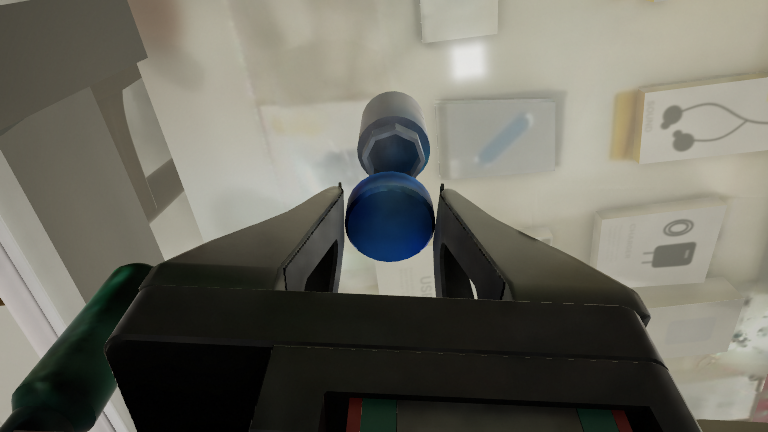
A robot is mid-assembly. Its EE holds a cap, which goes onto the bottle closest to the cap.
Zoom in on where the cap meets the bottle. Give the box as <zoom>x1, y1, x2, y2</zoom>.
<zoom>310, 100, 490, 280</zoom>
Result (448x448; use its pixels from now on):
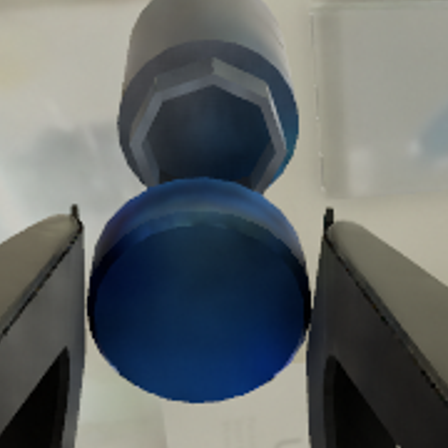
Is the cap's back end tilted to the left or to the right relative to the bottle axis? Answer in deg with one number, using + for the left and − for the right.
0
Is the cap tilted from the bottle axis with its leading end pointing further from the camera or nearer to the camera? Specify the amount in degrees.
nearer, 1°
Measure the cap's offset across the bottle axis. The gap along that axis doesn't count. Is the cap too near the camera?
No
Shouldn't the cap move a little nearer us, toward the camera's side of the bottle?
Yes
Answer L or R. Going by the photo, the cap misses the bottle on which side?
L
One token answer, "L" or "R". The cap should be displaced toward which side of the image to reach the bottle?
R
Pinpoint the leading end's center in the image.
(198, 274)
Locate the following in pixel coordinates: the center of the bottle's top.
(208, 149)
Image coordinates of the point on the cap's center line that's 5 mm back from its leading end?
(198, 296)
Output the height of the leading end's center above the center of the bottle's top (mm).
20.7 mm
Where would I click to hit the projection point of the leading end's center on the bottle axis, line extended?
(210, 217)
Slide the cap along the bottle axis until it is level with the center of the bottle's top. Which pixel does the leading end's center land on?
(198, 201)
